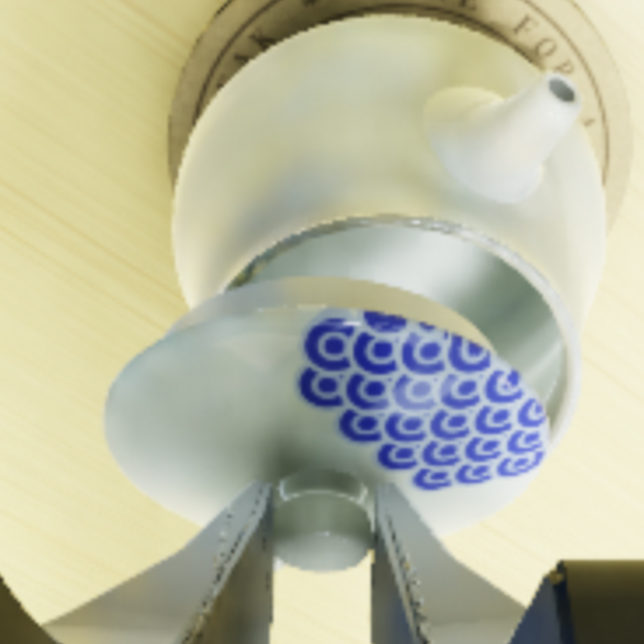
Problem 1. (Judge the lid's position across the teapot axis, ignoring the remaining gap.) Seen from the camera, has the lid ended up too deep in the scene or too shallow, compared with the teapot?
Too shallow
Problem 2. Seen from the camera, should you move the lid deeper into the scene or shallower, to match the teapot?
Deeper
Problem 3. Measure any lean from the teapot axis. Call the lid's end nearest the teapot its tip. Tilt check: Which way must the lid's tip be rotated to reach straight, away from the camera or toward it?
The tip must be rotated 18° away from the camera.
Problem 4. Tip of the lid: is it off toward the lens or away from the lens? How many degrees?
Toward the lens, 18°
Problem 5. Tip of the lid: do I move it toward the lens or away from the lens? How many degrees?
Away from the lens, 18°
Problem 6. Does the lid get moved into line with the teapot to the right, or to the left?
right
